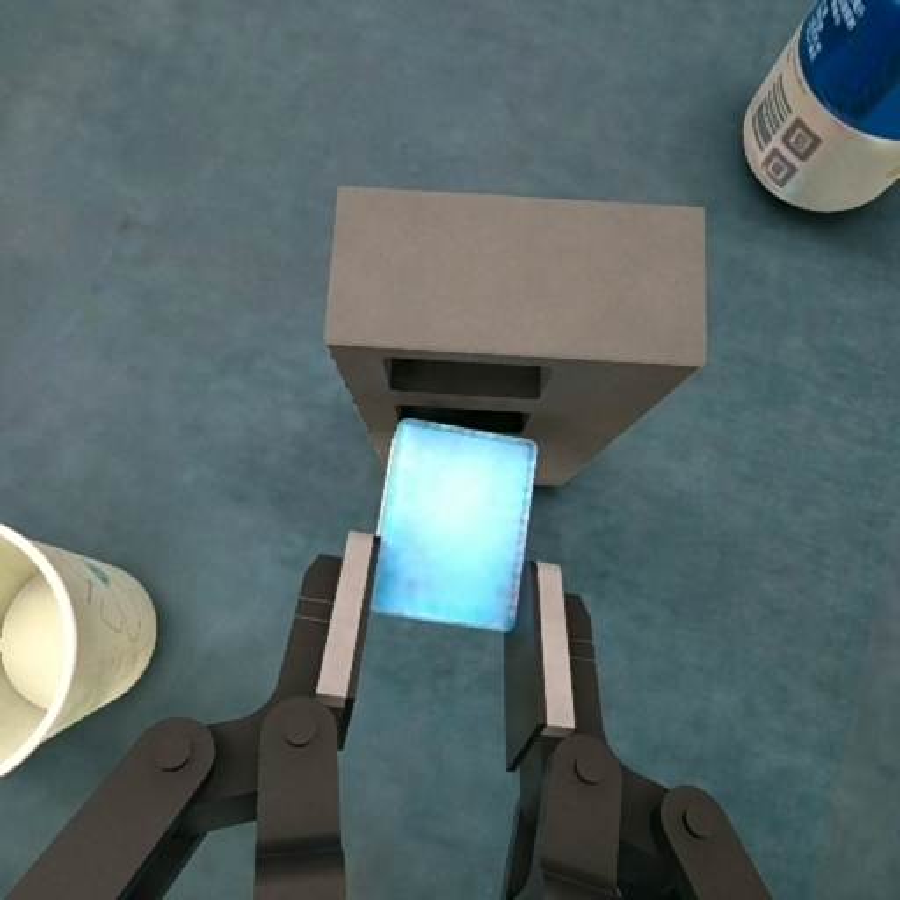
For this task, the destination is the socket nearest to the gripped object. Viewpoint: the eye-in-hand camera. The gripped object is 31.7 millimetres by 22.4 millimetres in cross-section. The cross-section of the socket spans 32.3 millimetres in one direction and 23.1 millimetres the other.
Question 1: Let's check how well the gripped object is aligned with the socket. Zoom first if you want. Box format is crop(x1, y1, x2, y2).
crop(330, 380, 690, 740)
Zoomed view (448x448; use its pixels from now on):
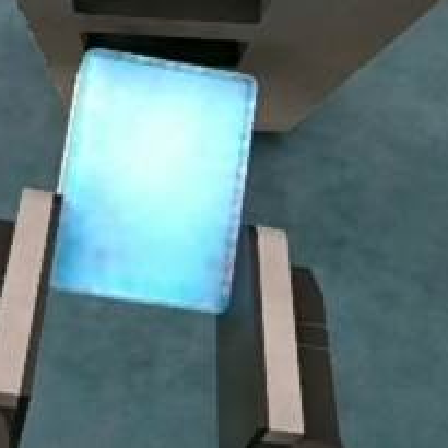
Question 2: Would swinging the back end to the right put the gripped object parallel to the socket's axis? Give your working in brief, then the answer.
Leading end at (164, 71)
30 mm back along its center line: (140, 229)
If it were straight, that would be at (155, 231)
The difference has a component of 14.8 px to the left
At about 5.45 px/mm, that's 14.8 / 5.45 = 2.7 mm
Its back end leans asin(2.7 / 30) = 5° that way, so its leading end points to the right
Final answer: yes
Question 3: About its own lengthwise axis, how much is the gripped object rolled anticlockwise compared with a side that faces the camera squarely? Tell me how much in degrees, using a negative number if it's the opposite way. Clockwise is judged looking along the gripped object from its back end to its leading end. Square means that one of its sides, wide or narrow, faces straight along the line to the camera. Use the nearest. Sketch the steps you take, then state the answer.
Across its leading end, its midline runs from (82, 56) to (244, 85)
Square to the camera, that would run from (82, 59) to (246, 83)
So it's rolled about 8° clockwise
Final answer: -8
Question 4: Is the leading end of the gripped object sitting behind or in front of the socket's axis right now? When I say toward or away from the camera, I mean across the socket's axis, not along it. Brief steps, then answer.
Leading end at (164, 71), socket at (162, 50)
Gap along the axis ≈ 6.1 mm
Pushed straight in, it lands at (166, 40)
Its miss has a component of 10.1 px toward the viewer
Scale that way ≈ 1.21 px/mm
Offset = 10.1 / 1.21 = 8.3 mm
Final answer: in front
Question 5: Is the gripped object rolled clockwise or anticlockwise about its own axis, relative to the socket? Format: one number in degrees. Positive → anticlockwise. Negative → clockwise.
-8
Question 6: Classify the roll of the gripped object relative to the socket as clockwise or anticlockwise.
clockwise
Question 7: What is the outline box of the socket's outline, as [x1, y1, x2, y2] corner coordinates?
[78, 31, 250, 67]
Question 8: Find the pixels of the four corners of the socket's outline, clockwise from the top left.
(78, 31), (250, 41), (236, 67), (85, 58)
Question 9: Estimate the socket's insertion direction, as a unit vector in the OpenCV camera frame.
[0.06, -0.98, 0.19]
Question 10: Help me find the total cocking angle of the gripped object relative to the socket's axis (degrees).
5°
